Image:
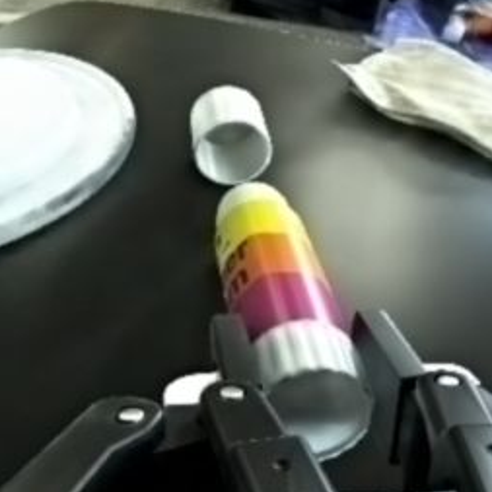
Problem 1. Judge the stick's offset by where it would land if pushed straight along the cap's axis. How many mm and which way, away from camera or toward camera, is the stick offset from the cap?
3.3 mm away from the camera.

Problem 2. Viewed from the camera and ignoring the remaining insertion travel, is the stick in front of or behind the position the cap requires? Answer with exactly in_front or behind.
behind

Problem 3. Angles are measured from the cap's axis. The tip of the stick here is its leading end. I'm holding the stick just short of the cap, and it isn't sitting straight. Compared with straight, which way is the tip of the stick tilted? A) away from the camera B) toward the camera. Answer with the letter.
A

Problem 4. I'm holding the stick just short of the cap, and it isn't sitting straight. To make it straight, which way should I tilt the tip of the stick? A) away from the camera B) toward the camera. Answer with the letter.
B

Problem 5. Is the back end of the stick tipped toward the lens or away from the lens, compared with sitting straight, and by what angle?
Toward the lens, 10°

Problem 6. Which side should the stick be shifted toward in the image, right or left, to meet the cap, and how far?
Left, 2.3 mm

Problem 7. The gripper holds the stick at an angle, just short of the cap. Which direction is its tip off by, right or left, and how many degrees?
Left, 3 degrees
